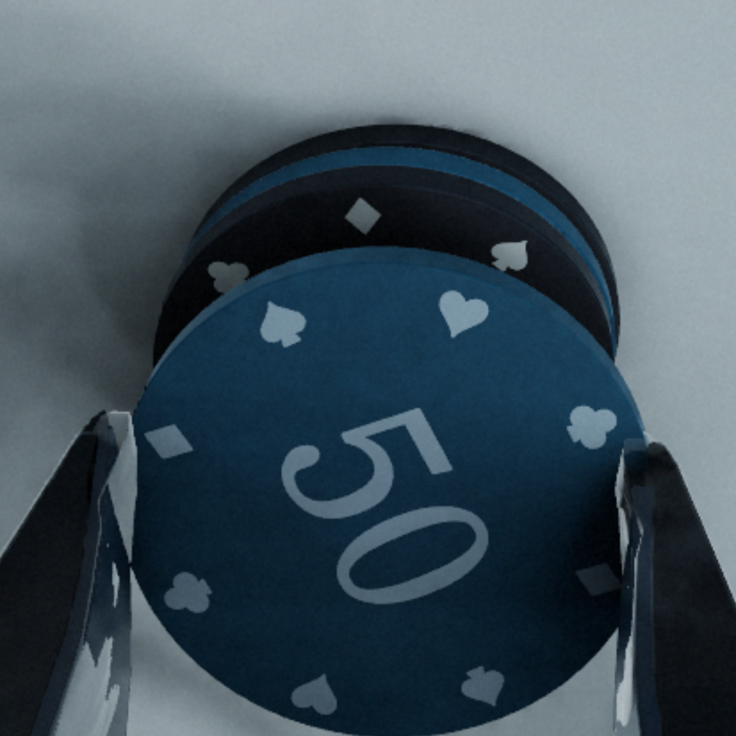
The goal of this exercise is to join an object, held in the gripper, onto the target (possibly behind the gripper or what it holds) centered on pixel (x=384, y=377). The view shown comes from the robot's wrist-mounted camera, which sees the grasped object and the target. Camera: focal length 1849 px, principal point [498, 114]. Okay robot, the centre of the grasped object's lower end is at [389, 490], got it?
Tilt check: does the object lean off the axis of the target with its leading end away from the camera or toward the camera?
away
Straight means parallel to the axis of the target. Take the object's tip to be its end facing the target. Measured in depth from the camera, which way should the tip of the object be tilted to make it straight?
Toward the camera
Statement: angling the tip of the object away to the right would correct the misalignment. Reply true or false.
false
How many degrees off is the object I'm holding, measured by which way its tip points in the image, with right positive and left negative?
3°
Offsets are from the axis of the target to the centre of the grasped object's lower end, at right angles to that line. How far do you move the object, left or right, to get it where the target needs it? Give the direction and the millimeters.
1 mm left
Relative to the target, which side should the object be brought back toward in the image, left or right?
Left
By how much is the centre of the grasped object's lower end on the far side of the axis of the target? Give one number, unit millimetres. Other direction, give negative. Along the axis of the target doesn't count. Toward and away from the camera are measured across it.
-5
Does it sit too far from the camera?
No.
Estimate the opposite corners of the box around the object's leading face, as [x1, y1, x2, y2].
[127, 245, 653, 714]
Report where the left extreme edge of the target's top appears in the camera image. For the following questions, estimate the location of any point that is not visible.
[150, 369]
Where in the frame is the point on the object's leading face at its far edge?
[376, 713]
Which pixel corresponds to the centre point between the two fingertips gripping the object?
[388, 485]
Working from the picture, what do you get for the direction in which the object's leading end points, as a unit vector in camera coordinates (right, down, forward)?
[0.02, -0.31, 0.95]
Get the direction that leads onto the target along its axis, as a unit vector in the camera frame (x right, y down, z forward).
[-0.02, -0.51, 0.86]
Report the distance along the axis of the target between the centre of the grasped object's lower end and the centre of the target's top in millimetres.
20 mm
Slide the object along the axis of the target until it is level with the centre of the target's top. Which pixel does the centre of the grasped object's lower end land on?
[395, 326]
